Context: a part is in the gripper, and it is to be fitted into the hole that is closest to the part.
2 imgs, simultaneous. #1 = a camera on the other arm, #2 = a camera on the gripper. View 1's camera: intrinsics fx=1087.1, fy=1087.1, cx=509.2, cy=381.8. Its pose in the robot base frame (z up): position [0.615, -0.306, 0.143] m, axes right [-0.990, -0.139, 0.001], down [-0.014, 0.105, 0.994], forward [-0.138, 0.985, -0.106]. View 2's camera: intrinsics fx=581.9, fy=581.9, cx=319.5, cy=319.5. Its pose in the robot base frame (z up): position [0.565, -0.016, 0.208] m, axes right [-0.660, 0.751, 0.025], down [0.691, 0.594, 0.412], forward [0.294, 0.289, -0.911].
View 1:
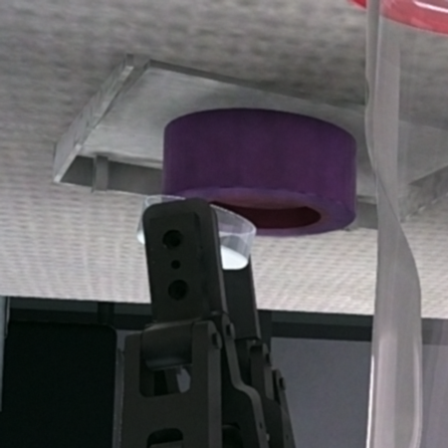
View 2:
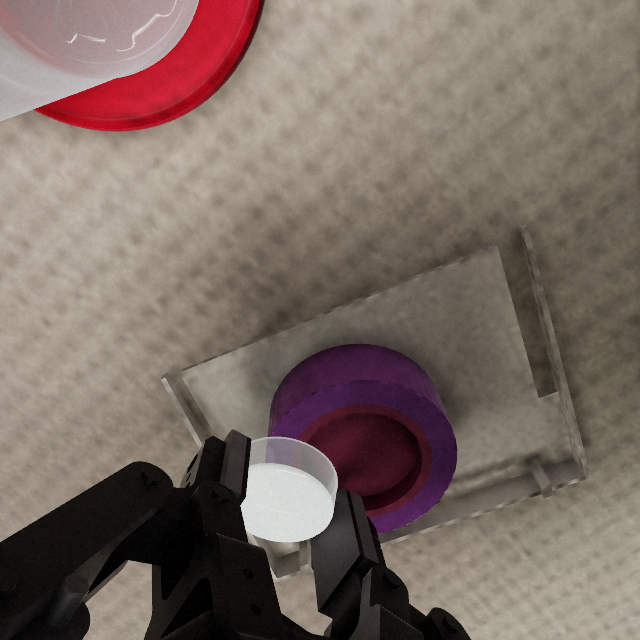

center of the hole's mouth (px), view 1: (260, 214)
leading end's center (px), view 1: (200, 215)
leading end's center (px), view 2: (283, 476)
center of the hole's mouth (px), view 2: (361, 464)
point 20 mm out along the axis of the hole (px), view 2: (367, 503)
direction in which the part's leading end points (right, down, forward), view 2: [0.12, -0.53, 0.84]
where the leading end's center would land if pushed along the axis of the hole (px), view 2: (284, 464)
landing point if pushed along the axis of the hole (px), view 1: (201, 196)

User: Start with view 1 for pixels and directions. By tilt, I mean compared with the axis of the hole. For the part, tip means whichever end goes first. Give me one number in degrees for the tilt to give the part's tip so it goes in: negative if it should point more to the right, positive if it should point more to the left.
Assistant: +12°

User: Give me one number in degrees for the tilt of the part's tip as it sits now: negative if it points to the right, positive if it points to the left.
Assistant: -12°

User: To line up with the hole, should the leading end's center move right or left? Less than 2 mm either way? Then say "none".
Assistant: right

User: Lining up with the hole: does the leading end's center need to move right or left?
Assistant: right

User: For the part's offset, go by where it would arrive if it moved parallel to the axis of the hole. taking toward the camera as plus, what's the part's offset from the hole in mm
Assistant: +18.6 mm

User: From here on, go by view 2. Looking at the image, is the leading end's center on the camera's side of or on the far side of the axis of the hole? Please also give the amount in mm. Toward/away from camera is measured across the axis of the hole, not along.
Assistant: camera's side, 1.4 mm

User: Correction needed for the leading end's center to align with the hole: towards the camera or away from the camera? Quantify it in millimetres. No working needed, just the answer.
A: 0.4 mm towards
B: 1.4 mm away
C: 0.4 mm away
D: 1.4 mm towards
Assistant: B
